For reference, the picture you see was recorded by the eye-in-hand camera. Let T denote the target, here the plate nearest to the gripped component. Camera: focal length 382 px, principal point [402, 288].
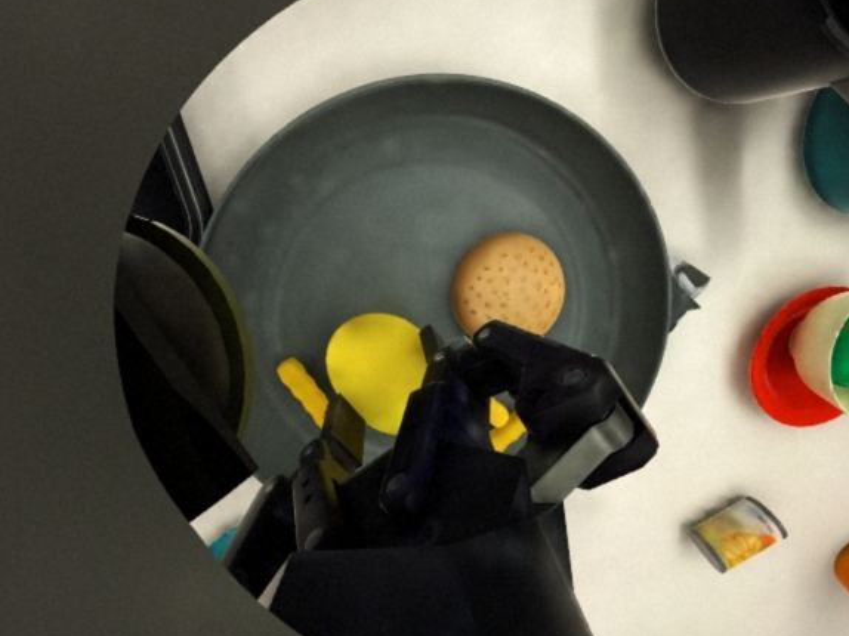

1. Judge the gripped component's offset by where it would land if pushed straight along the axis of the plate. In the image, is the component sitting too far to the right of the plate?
No

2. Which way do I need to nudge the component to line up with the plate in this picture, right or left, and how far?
Right, 30 mm

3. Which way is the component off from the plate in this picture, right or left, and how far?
Left, 30 mm

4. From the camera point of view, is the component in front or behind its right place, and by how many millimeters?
Behind, 6 mm

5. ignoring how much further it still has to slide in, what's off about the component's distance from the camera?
it's too far

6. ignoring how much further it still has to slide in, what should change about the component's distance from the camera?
make it closer
